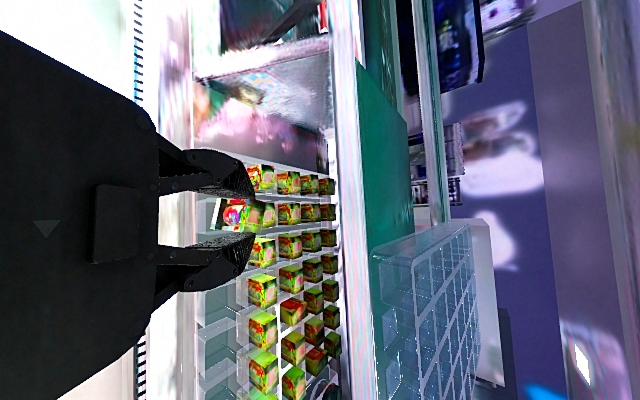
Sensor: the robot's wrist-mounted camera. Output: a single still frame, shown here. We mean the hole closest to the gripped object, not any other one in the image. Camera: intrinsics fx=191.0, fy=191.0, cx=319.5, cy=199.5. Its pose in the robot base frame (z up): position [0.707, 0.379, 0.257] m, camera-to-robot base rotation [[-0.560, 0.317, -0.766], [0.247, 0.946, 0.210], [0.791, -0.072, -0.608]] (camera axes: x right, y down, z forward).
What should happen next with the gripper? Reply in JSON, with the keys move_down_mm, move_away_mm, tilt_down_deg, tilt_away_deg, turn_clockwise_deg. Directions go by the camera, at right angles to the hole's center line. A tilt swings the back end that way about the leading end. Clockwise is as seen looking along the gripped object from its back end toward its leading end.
{"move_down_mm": -0.6, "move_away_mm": -0.9, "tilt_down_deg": -1, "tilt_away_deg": -2, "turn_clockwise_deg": -12}
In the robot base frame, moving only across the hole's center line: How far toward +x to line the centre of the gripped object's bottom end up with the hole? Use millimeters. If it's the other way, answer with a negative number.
0.7
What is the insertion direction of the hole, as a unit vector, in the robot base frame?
[0.00, 0.00, -1.00]
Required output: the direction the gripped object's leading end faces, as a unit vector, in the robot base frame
[0.02, -0.02, -1.00]
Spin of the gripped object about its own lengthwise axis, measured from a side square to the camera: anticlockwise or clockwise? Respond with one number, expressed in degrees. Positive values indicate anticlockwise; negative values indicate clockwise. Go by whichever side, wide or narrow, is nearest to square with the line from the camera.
-11.0
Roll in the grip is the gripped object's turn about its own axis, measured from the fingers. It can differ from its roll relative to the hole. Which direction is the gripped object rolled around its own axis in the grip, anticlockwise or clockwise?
Clockwise
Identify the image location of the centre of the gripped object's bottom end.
(227, 216)
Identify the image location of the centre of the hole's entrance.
(224, 215)
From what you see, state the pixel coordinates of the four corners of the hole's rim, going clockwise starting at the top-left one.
(205, 197), (241, 198), (241, 232), (205, 235)
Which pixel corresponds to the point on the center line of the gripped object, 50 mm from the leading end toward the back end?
(254, 215)
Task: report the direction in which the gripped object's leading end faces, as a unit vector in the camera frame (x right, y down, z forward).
[-0.81, 0.06, 0.58]
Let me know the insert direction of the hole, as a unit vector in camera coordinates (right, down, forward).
[-0.79, 0.07, 0.61]
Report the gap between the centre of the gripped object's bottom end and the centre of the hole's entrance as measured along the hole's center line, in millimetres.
3.5 mm
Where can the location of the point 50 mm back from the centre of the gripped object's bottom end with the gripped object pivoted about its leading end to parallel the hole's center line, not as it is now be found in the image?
(252, 215)
